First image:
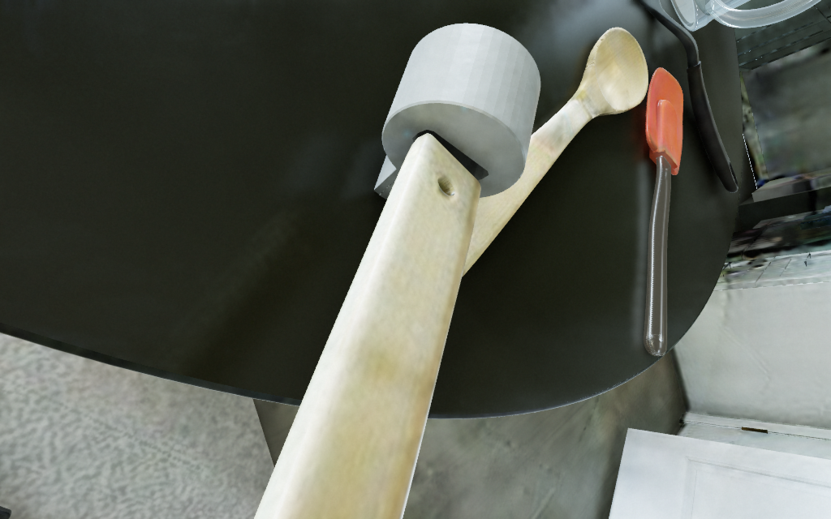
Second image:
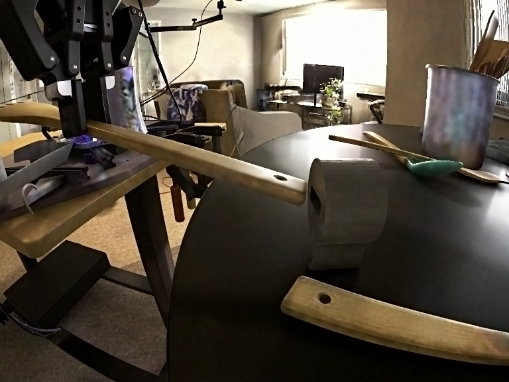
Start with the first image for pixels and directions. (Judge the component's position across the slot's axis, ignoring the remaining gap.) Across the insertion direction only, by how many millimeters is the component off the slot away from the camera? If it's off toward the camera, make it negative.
-4 mm
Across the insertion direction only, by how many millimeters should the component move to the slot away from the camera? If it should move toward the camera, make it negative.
+4 mm
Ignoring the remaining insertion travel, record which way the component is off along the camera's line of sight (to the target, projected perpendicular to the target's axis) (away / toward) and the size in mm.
Toward, 4 mm
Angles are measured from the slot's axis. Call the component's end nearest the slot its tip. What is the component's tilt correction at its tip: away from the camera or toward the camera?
The tip needs 17.9° toward the camera.
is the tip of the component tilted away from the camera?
yes
